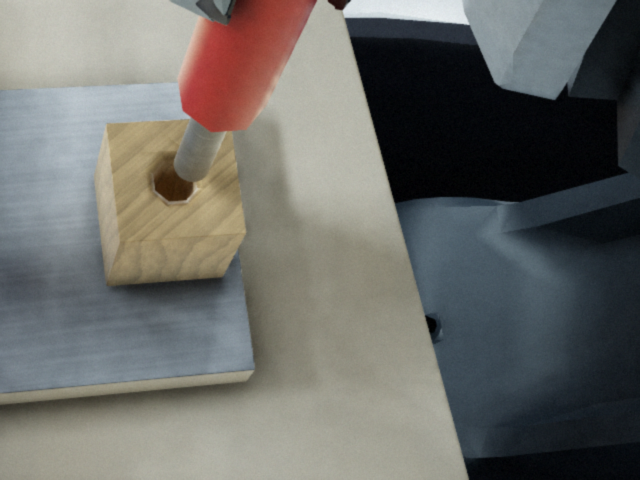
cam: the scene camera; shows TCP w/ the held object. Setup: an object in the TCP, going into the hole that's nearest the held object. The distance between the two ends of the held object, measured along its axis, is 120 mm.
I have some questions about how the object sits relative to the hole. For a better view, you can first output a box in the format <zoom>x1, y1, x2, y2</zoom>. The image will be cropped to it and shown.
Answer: <zoom>120, 80, 250, 210</zoom>
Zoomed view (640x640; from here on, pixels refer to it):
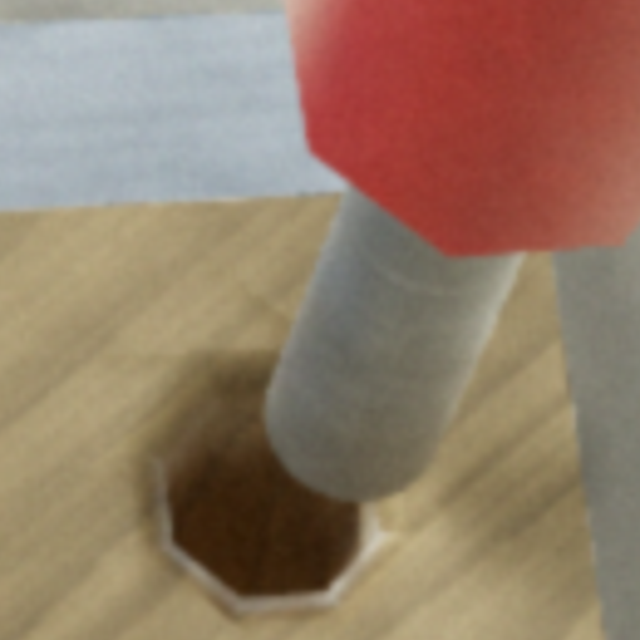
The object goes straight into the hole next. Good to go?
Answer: Not yet. Shift the object 2.3 mm to the left and 1.9 mm nearer to the camera. Then push it straight in.
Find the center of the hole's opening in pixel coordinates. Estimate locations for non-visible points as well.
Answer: [276, 483]
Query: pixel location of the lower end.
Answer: [351, 423]
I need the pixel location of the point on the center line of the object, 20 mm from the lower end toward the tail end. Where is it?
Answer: [421, 254]
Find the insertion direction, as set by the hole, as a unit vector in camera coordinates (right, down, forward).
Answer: [-0.22, 0.32, 0.92]
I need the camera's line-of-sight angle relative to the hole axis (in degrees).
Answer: 23
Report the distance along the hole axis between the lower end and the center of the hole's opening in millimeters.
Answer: 5.7 mm
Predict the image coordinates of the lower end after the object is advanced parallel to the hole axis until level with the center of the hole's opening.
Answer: [334, 466]
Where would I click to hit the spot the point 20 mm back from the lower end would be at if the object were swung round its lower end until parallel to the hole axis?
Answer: [415, 260]
